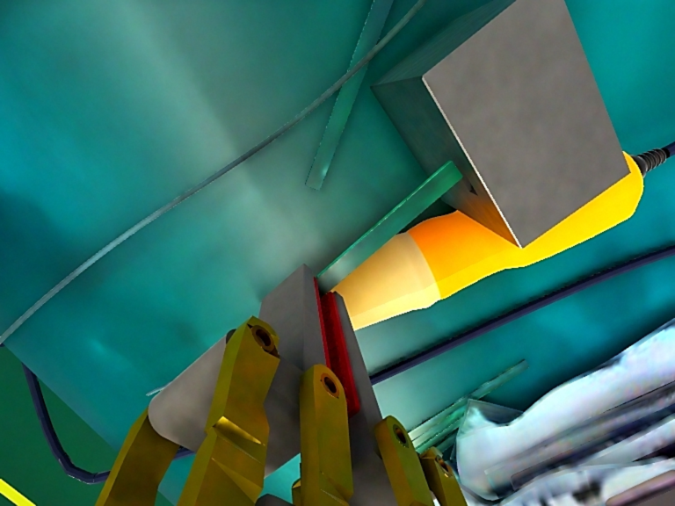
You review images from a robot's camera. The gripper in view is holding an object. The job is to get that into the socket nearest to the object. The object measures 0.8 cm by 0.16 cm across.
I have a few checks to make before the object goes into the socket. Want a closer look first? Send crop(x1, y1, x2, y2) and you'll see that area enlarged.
crop(360, 110, 490, 240)
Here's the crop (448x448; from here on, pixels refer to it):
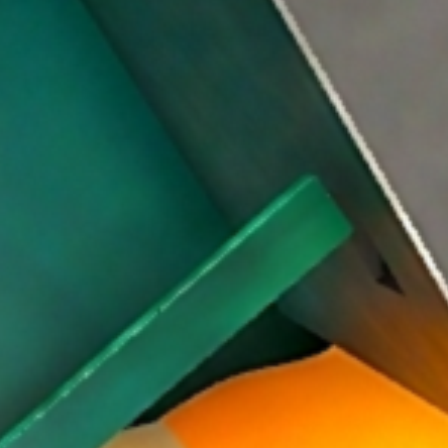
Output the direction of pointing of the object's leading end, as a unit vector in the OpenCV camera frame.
[0.74, -0.65, -0.20]
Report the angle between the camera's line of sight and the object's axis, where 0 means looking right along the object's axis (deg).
80
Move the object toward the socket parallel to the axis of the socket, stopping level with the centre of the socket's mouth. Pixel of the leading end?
(347, 189)
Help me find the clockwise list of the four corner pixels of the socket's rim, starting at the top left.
(319, 187), (346, 197), (405, 296), (376, 282)
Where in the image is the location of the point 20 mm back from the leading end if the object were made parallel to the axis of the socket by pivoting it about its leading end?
(172, 321)
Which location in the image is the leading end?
(332, 201)
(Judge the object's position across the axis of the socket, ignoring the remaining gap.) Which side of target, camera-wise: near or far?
Near.
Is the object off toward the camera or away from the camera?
toward the camera
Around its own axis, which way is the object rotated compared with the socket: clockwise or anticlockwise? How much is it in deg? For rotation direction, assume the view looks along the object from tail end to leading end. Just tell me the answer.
5° clockwise
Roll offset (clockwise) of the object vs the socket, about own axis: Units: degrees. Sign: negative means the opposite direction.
+5
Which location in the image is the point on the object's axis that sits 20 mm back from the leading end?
(180, 332)
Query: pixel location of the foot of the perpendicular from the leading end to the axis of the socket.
(347, 252)
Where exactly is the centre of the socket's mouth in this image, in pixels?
(362, 241)
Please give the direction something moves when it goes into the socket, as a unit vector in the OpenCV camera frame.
[0.79, -0.60, -0.13]
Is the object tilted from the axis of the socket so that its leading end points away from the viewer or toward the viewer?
Toward
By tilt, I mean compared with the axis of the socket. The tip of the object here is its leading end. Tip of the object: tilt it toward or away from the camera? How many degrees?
Away, 4°
